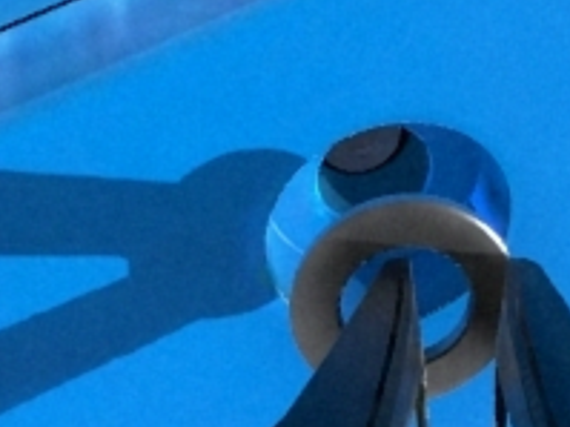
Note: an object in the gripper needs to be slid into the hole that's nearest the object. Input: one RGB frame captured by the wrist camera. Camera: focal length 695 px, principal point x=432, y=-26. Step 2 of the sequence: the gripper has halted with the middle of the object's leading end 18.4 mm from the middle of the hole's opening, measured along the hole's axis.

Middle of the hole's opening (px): x=393, y=232
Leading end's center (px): x=404, y=294
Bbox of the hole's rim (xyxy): [266, 124, 509, 329]
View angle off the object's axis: 36.7°
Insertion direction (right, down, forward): [-0.26, -0.34, 0.90]
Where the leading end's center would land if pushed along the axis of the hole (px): x=378, y=206
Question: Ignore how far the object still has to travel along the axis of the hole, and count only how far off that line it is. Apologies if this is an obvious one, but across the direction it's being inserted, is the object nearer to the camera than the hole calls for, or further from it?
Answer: nearer
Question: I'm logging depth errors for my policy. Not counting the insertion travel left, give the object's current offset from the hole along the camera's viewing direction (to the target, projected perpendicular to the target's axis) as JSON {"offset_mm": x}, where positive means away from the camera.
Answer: {"offset_mm": -5.9}
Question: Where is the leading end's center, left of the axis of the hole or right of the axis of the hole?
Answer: Left
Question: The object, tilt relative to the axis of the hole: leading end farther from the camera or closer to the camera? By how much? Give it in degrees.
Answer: 10.4° farther
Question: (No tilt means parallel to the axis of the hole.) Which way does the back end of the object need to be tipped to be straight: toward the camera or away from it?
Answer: The back end needs to be tipped away from the camera.
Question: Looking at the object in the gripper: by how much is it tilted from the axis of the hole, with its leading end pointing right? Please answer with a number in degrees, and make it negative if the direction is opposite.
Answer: +6.3
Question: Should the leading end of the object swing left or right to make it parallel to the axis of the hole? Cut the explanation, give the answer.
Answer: Left
